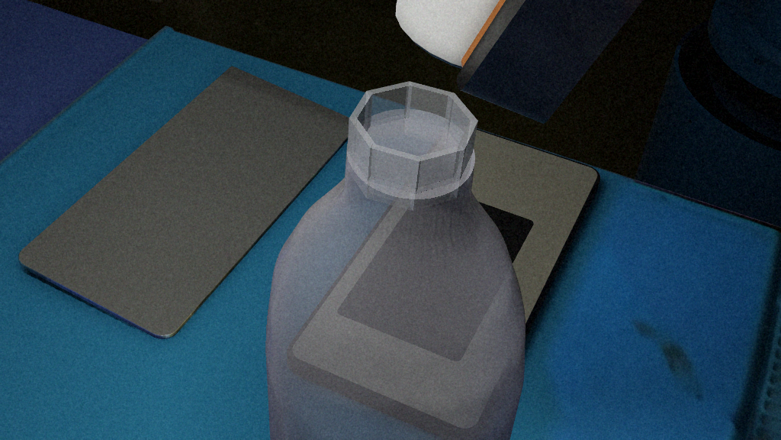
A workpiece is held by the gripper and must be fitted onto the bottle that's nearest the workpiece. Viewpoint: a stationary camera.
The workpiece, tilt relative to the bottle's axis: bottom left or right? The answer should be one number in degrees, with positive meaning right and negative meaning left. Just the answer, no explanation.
-8
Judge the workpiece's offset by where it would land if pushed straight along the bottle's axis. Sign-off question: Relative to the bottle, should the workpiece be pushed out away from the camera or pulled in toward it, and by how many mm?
Out away from the camera, 7.2 mm
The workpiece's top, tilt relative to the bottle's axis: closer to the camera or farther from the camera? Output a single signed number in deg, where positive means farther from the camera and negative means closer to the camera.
5
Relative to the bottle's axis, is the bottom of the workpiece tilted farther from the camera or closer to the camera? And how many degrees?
5° closer
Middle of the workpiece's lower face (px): (481, 33)
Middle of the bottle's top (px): (414, 119)
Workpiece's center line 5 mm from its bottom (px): (489, 6)
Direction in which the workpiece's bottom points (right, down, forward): [-0.20, 0.76, 0.62]
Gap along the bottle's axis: 24.8 mm
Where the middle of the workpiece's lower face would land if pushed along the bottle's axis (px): (465, 148)
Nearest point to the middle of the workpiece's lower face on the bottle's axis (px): (424, 4)
